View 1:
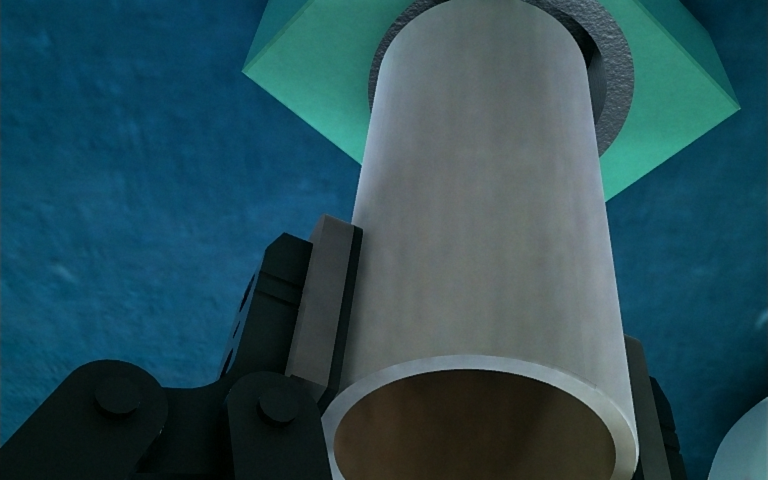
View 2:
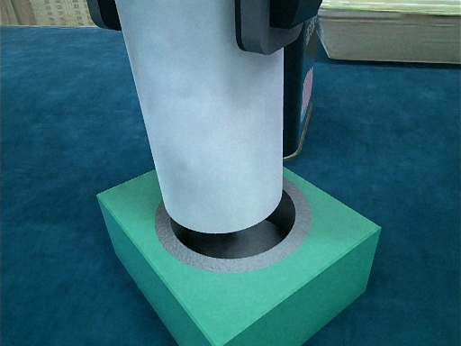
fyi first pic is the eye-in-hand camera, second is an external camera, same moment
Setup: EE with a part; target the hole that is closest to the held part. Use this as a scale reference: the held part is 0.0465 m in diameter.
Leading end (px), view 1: [481, 91]
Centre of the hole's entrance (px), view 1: [499, 95]
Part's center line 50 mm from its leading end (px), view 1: [477, 242]
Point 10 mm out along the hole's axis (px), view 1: [500, 119]
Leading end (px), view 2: [222, 190]
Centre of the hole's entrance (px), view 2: [232, 211]
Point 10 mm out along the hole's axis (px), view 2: [231, 191]
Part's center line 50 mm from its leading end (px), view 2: [208, 68]
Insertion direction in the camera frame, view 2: [0.05, 0.81, 0.59]
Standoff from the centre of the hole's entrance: 6.4 mm
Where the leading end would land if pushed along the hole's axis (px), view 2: [223, 202]
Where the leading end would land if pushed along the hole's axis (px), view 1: [480, 77]
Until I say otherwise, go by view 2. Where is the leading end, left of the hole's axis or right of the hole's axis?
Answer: Left
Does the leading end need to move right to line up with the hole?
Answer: Yes
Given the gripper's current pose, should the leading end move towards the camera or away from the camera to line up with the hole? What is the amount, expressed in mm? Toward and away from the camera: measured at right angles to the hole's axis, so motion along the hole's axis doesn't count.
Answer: Towards, 5.6 mm
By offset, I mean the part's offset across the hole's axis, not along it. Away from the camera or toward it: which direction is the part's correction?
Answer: Toward the camera.
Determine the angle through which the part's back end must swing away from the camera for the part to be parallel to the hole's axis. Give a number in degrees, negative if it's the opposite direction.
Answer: 1
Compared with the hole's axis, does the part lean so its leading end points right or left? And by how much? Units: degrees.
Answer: Right, 2 deg
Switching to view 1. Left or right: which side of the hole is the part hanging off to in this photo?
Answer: left
